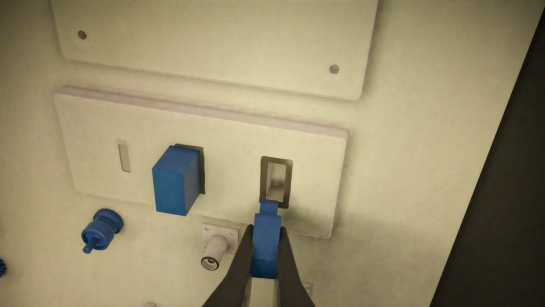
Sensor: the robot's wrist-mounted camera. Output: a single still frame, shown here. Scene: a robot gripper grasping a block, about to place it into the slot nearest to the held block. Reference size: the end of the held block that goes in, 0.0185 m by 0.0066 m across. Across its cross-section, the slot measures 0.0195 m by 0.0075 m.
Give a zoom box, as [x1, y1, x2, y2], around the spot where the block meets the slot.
[180, 117, 370, 307]
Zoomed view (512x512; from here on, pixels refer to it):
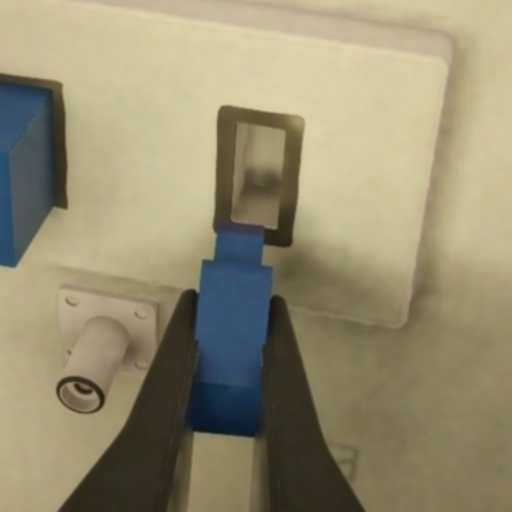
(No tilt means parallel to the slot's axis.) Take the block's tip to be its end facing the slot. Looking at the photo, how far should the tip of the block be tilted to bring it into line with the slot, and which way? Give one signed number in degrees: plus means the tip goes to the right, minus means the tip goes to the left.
9°
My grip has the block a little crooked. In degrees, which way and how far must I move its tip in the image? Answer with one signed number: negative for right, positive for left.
-9°
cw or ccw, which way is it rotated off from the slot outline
cw
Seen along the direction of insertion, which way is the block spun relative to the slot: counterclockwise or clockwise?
It's spun clockwise.
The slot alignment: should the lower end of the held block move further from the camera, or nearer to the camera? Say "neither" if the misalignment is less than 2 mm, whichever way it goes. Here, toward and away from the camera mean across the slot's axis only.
Nearer
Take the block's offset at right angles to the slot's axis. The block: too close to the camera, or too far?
Too far
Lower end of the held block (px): (236, 270)
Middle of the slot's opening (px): (256, 179)
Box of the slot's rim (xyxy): [228, 121, 286, 234]
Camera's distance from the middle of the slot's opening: 18.2 cm
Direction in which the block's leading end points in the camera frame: [0.06, -0.58, 0.81]
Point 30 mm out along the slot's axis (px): (209, 319)
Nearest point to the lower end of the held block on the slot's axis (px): (243, 219)
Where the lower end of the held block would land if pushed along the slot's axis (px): (250, 229)
